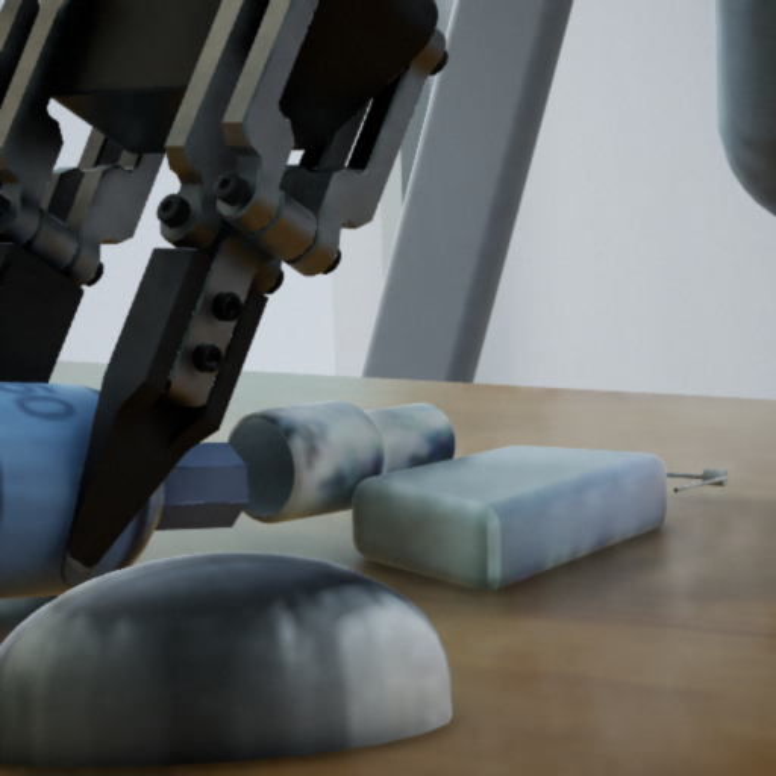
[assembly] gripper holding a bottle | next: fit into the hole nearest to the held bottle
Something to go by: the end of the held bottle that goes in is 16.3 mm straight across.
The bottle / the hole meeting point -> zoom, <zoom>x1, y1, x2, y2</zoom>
<zoom>0, 280, 370, 650</zoom>
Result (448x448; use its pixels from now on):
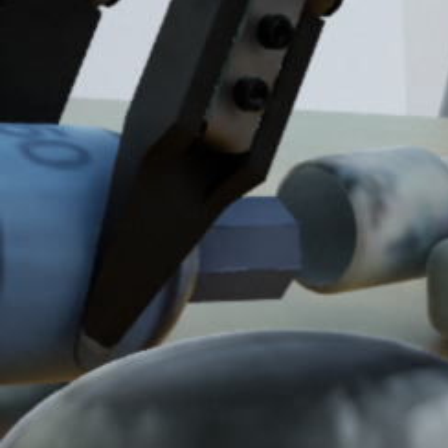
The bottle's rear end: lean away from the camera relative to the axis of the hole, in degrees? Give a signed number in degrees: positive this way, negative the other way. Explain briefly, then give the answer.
If it were straight, the bottle would be seen about 47° from end-on
It's seen about 46° from end-on
Its rear end leans 47 - 46 = 1° closer to the camera, so its leading end points farther from the camera
Answer: -1
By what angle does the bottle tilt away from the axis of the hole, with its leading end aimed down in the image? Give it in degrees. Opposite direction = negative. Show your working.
Leading end at [264, 248]
50 mm back along its center line: [21, 254]
If it were straight, that would be at [19, 288]
The difference has a component of 33.4 px up in the image
At about 6.75 px/mm, that's 33.4 / 6.75 = 4.9 mm
Its rear end leans asin(4.9 / 50) = 6° that way, so its leading end points down in the image
Answer: +6
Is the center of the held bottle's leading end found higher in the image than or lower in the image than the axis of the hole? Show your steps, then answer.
Leading end at [264, 248], hole at [314, 227]
Gap along the axis ≈ 7.6 mm
Pushed straight in, it lands at [298, 243]
Its miss has a component of 13.4 px down in the image
Scale that way ≈ 6.22 px/mm
Offset = 13.4 / 6.22 = 2.2 mm
Answer: lower
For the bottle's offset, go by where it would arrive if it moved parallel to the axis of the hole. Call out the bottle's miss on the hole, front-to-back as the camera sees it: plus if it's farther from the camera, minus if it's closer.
+4.3 mm
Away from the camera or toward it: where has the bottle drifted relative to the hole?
Away from it
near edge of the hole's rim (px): [355, 220]
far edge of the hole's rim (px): [274, 233]
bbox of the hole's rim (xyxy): [273, 168, 356, 285]
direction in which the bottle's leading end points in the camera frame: [0.67, 0.01, 0.74]
